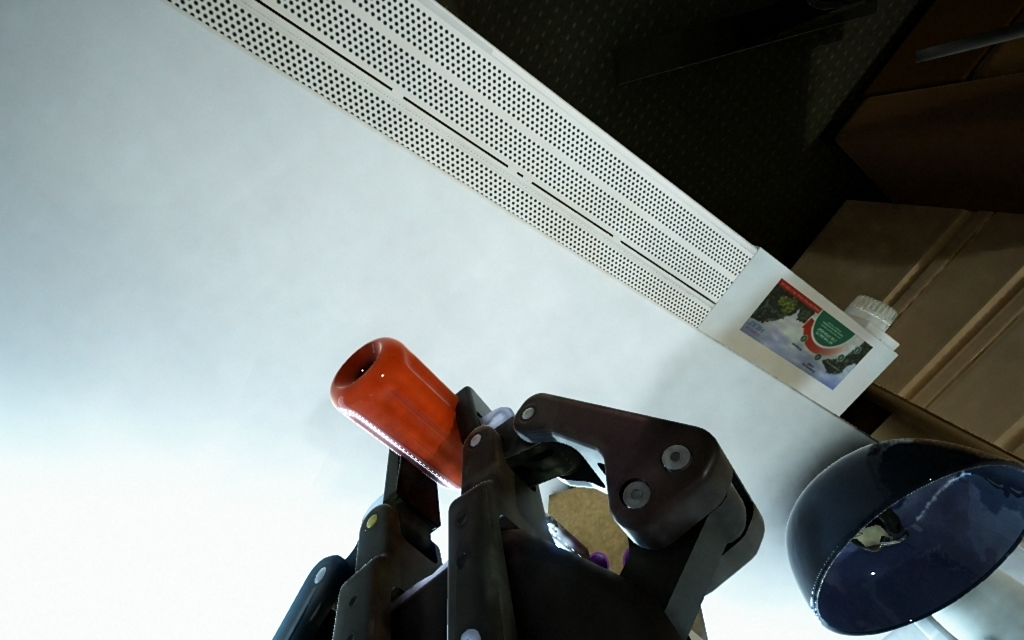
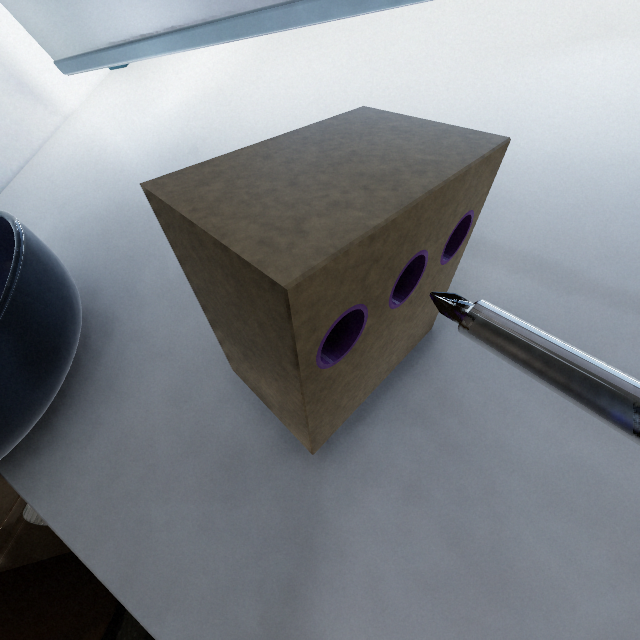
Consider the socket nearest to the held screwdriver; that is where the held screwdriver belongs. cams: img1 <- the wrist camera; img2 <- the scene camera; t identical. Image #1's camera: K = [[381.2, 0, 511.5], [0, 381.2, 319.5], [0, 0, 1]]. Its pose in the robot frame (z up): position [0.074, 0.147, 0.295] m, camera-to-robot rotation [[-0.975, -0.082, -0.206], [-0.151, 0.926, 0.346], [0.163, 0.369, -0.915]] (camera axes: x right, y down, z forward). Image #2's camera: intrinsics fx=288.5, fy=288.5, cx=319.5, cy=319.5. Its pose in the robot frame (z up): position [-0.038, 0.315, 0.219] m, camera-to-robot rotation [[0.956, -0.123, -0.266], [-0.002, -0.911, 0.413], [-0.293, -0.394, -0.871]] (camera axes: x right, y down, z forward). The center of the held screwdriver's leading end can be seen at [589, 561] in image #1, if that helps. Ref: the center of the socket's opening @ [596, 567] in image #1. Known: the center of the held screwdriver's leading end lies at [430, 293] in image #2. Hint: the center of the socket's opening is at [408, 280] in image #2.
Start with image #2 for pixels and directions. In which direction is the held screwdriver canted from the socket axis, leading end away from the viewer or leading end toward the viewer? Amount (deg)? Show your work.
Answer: If it were straight, the held screwdriver would be seen about 77° from end-on
It's seen about 67° from end-on
Its tail end leans 77 - 67 = 10° toward the viewer, so its leading end points away from the viewer
So: Away, 10°

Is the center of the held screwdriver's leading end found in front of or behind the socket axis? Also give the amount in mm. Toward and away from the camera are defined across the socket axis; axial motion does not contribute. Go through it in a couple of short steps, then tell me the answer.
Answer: Image #2: leading end at [430, 293], socket at [408, 280]
Image #1: leading end at [589, 561], socket at [596, 567]
Let g be the gap along the axis, d the offset away from image #2's camera, and s the offset downward in image #2
s ≈ 0.3 mm
In image #2 it looks 6.4 mm out along the axis: 0.95 g + 0.31 d = 6.4
In image #1 it looks 4.6 mm out along the axis: 0.6 g + 0.79 d - 0.06 s = 4.6
Solving: g = 6.4 mm, d = 1.0 mm
So: Behind, 1.0 mm
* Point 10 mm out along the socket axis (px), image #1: [587, 560]
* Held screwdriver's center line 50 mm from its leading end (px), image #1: [550, 528]
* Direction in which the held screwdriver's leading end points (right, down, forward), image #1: [0.52, 0.68, 0.51]
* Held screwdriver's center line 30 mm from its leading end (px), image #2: [557, 365]
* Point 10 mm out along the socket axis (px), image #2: [443, 298]
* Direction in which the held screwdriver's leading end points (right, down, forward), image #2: [-0.60, -0.53, 0.60]
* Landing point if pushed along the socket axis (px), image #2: [409, 282]
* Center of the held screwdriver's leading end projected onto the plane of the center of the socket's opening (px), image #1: [595, 566]
